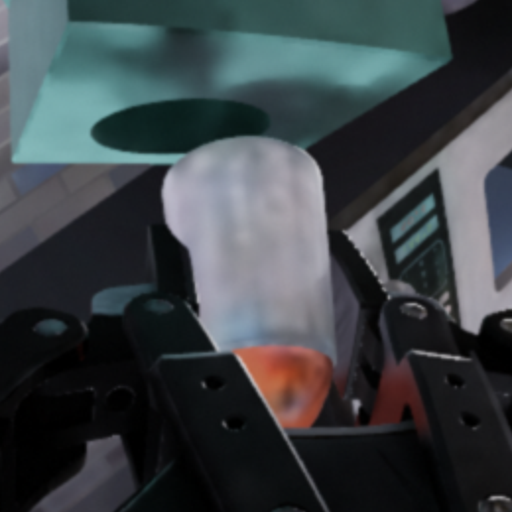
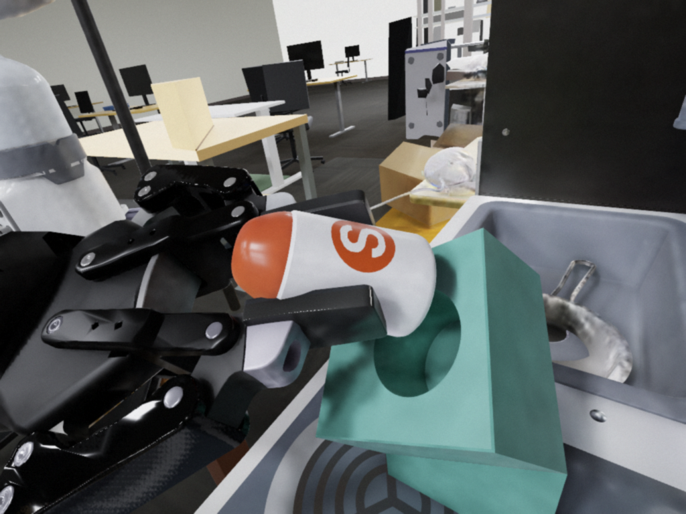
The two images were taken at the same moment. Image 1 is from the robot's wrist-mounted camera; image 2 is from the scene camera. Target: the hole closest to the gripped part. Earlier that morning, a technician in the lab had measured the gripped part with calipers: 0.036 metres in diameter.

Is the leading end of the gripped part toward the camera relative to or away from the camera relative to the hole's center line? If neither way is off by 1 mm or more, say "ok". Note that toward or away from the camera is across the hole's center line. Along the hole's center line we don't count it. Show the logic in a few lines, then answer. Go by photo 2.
Photo 2: leading end at (409, 285), hole at (412, 339)
Photo 1: leading end at (241, 179), hole at (180, 129)
Let g be the gap along the axis, d the offset away from photo 2's camera, and s the offset downward in photo 2
s ≈ -15.9 mm
In photo 2 it looks 8.4 mm out along the axis: 0.7 g + 0.71 d + 0.06 s = 8.4
In photo 1 it looks 12.2 mm out along the axis: 0.95 g - 0.18 d - 0.24 s = 12.2
Solving: g = 9.5 mm, d = 3.8 mm
Answer: Away
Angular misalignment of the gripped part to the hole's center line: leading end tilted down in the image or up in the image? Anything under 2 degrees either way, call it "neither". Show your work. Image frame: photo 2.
Leading end at (409, 285)
50 mm back along its center line: (266, 256)
If it were straight, that would be at (290, 215)
The difference has a component of 46.5 px down in the image
At about 3.41 px/mm, that's 46.5 / 3.41 = 13.6 mm
Its tail end leans asin(13.6 / 50) = 16° that way, so its leading end points up in the image
Answer: Up
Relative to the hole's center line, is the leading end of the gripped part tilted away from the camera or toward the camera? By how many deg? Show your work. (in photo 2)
If it were straight, the gripped part would be seen about 49° from end-on
It's seen about 61° from end-on
Its tail end leans 61 - 49 = 12° away from the camera, so its leading end points toward the camera
Answer: Toward, 12 degrees
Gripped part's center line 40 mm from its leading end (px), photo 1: (257, 345)
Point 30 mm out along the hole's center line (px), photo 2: (349, 308)
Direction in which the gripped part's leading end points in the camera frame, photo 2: [0.93, 0.21, 0.30]
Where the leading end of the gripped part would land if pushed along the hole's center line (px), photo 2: (426, 296)
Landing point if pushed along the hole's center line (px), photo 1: (237, 139)
